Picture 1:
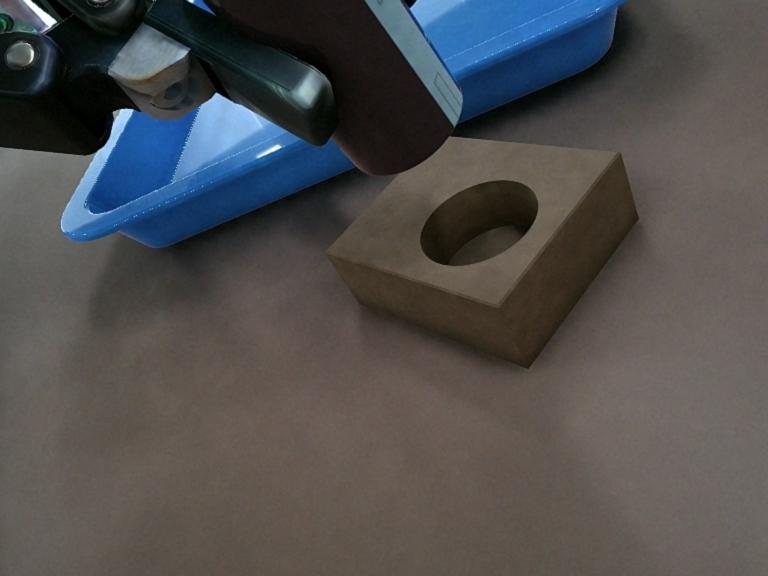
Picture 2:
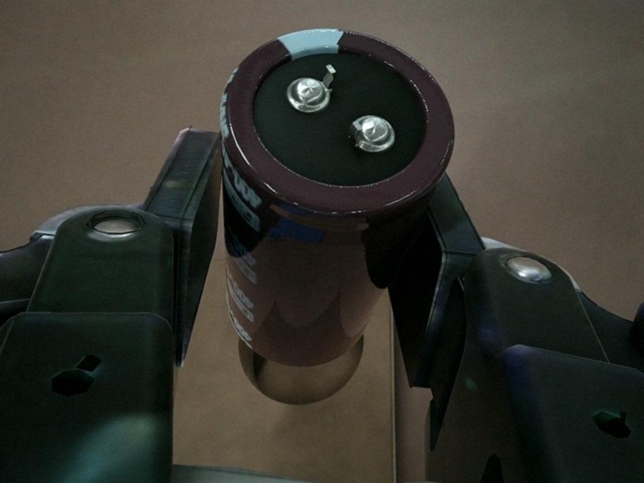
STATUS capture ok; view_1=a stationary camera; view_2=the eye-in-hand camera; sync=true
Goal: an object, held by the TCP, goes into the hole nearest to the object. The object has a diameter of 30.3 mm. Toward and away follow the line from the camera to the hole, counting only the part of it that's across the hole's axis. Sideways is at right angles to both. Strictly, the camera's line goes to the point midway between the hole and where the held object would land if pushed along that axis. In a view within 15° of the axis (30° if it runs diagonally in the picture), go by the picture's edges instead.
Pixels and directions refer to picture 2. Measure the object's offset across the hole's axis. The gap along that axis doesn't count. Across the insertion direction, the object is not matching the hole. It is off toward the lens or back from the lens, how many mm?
Toward the lens, 4 mm.
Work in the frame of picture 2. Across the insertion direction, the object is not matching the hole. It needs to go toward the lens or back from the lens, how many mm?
Back from the lens, 4 mm.
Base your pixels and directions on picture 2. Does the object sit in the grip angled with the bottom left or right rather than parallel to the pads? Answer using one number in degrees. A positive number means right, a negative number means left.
0
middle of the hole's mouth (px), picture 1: (477, 221)
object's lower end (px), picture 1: (406, 125)
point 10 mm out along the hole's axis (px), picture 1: (464, 192)
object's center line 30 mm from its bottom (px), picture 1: (332, 31)
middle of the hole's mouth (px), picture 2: (300, 340)
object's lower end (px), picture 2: (299, 298)
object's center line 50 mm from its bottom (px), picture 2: (330, 158)
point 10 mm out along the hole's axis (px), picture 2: (293, 329)
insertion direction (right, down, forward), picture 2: [0.13, 0.42, 0.90]
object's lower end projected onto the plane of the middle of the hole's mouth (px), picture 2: (322, 345)
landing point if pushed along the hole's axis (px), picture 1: (460, 234)
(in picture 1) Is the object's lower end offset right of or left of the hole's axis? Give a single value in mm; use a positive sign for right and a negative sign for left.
-5
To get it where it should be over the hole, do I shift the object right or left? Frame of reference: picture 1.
right
